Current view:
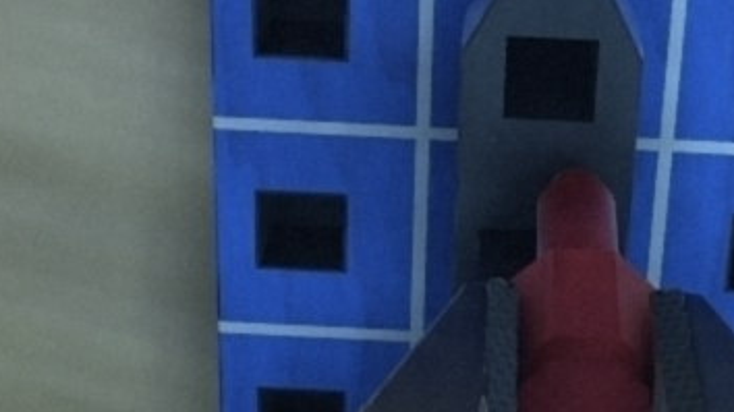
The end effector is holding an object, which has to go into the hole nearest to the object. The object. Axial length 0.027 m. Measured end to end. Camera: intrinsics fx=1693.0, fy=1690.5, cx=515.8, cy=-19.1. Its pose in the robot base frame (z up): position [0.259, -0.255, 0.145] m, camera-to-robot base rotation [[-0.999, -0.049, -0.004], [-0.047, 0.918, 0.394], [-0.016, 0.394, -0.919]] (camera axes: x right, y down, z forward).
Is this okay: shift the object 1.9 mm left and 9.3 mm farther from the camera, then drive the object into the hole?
No. That move goes the wrong way. Tilt the object's tail end 4° closer to the camera, pivoting on its leading end. Move the object 1.9 mm left and 9.3 mm closer to the camera. Then push it straight in.
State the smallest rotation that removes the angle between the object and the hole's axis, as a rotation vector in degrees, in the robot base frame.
[4, 1, 0]
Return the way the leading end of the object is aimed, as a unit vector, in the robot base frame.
[0.01, -0.08, -1.00]
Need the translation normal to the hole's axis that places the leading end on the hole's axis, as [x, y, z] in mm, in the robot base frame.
[2.6, -9.2, 0.0]
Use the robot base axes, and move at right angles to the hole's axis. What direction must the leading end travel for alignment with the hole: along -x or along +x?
+x
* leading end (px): (575, 187)
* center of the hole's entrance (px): (550, 79)
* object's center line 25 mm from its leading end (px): (582, 389)
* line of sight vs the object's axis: 35°
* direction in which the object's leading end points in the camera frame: [0.01, -0.46, 0.89]
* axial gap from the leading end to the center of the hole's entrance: 1.5 mm
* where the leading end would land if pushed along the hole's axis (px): (574, 178)
